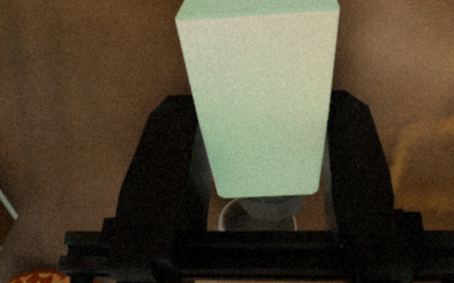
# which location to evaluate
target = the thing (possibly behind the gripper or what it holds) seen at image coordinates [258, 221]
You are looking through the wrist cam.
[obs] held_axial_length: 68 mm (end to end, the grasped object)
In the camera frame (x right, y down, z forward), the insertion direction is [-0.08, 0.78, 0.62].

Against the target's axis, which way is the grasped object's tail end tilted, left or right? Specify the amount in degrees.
left, 9°
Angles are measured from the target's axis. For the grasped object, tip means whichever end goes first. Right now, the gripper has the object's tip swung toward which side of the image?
Right
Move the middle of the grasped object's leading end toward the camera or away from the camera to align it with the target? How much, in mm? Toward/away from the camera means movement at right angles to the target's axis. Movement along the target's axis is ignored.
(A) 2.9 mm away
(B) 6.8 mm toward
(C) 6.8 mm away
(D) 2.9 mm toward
A
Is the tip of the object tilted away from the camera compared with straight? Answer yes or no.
no
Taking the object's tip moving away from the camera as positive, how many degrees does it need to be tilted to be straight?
3°
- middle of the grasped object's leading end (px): (272, 197)
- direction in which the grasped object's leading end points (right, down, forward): [0.07, 0.82, 0.56]
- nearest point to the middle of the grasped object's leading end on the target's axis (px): (263, 189)
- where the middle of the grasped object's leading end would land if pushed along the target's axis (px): (267, 229)
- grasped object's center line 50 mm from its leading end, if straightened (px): (295, 61)
